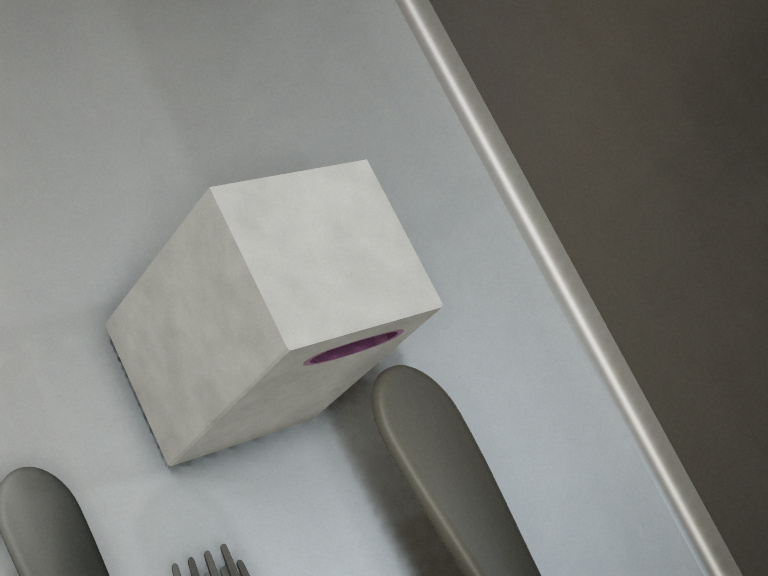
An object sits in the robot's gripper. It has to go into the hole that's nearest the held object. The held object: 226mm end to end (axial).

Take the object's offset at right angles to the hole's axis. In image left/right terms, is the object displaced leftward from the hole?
No
